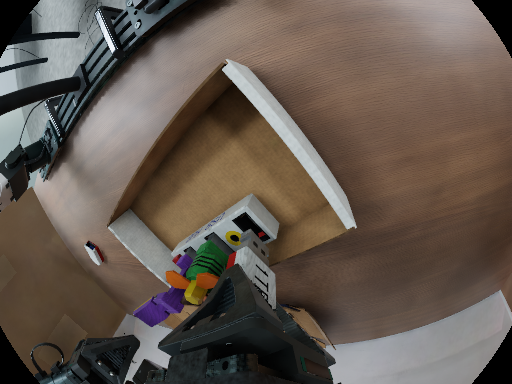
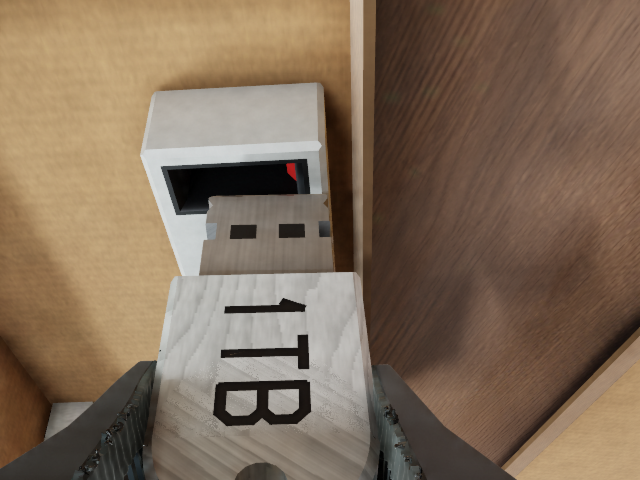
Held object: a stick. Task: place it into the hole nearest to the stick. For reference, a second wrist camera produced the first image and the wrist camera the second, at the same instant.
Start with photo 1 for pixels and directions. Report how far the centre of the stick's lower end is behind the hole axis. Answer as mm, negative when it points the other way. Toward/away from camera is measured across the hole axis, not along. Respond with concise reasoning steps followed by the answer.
Photo 1: leading end at (255, 240), hole at (251, 229)
Photo 2: leading end at (269, 209), hole at (238, 188)
Let g be the gap along the axis, d the offset away from photo 1's camera, and s the offset to the right in photo 1
s ≈ 8.4 mm
In photo 1 it looks 10.0 mm out along the axis: 0.67 g + 0.74 d - 0.02 s = 10.0
In photo 2 it looks 9.3 mm across the axis (right is positive): 0.7 d + 0.72 s = 9.3
Solving: g = 10.0 mm, d = 4.6 mm
So: 4.6
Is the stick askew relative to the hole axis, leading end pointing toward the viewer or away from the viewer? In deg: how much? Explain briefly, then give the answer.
Leading end at (255, 240)
50 mm back along its center line: (252, 274)
If it were straight, that would be at (242, 276)
The difference has a component of 4.5 px toward the viewer
At about 0.62 px/mm, that's 4.5 / 0.62 = 7.3 mm
Its tail end leans asin(7.3 / 50) = 8° that way, so its leading end points away from the viewer
So: 8 deg away
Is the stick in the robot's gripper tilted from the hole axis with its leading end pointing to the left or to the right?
left
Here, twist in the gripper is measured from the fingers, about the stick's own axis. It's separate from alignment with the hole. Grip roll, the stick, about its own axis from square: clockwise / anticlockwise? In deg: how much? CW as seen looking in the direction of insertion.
0 deg
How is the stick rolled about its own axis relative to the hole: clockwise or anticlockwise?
clockwise
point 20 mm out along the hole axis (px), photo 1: (246, 241)
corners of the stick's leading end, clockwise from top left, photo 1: (241, 233), (250, 227), (268, 247), (259, 252)
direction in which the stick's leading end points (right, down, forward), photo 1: [0.05, -0.40, 0.92]
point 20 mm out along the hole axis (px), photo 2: (235, 239)
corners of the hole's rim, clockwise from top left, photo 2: (168, 170), (300, 163), (305, 204), (181, 210)
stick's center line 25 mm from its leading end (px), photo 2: (268, 266)
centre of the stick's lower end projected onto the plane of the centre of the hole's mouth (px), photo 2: (270, 185)
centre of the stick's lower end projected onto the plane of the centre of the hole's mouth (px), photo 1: (257, 234)
